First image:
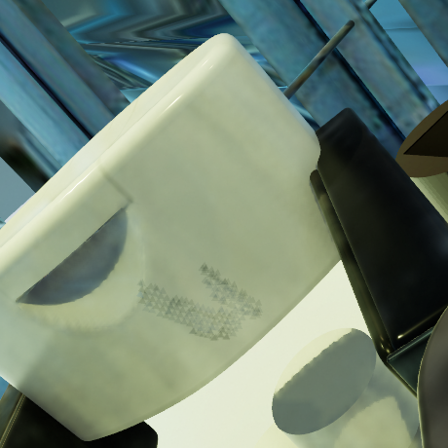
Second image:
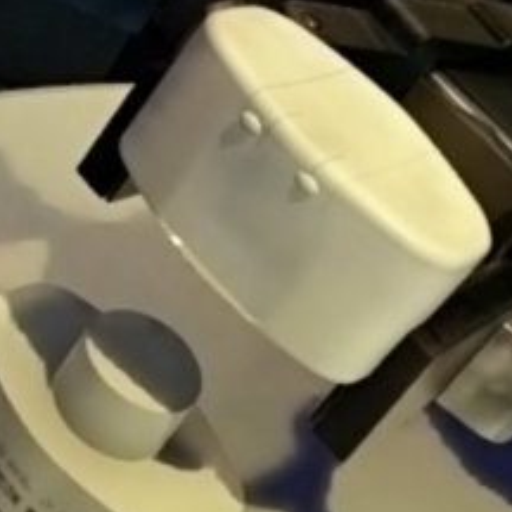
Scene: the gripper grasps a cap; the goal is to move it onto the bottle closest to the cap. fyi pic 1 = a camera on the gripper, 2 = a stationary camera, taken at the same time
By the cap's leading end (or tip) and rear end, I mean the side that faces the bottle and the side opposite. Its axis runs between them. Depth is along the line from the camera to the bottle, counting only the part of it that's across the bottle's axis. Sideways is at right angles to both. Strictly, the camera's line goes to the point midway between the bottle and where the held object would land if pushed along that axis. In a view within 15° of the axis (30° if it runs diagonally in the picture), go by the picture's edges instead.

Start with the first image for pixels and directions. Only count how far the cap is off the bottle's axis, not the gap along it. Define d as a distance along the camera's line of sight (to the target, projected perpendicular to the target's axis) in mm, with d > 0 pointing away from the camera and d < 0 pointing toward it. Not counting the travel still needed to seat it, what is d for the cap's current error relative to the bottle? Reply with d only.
-5.6

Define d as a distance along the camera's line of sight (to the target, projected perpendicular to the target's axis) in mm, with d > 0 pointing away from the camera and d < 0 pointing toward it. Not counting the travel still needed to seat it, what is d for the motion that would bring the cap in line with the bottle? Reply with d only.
5.6

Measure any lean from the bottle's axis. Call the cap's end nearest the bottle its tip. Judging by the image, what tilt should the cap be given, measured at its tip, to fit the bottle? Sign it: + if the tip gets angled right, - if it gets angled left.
-3°

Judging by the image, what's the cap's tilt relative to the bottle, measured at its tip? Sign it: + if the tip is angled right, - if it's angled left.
3°

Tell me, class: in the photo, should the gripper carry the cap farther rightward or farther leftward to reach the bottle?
It should carry it farther rightward.

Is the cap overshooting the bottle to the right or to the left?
left

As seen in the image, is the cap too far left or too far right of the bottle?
Too far left

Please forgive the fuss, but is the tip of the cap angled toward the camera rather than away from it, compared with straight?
No
